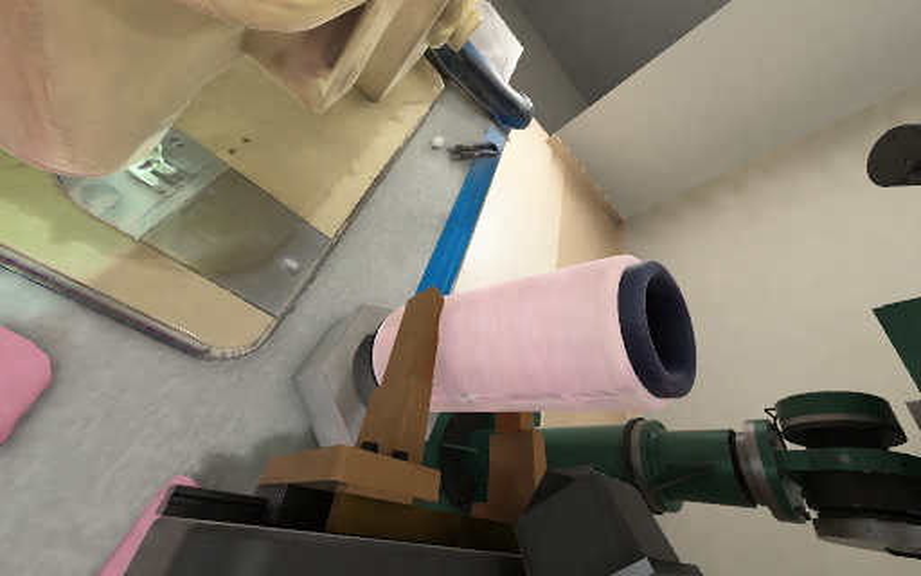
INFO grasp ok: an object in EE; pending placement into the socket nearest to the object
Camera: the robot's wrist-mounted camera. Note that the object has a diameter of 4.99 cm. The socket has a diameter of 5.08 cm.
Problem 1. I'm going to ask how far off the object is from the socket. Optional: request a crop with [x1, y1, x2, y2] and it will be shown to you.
[260, 116, 720, 576]
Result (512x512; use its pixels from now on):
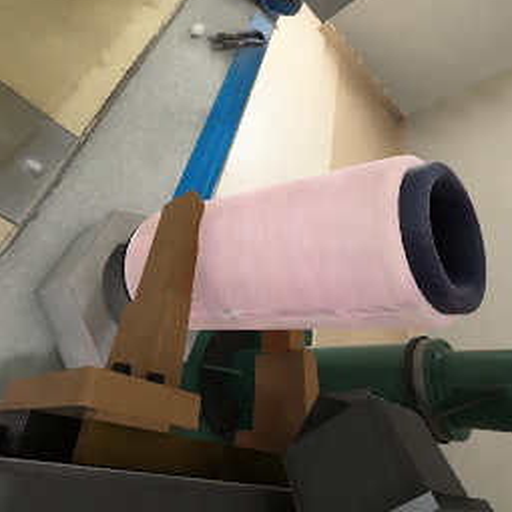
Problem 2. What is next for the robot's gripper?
Tilt the object's back end 5.9° up in the image and 3.9° farther from the camera, pivoting on its leading end. Shift the object 4.6 mm down in the image and 3.9 mm farther from the camera. Then push it straight in.
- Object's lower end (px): [170, 268]
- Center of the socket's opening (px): [151, 284]
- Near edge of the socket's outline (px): [103, 299]
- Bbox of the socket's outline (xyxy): [101, 233, 193, 340]
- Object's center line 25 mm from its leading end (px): [204, 264]
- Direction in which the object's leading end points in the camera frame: [-0.63, 0.21, 0.74]
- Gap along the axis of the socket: 24.4 mm
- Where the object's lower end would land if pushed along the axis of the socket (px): [142, 277]
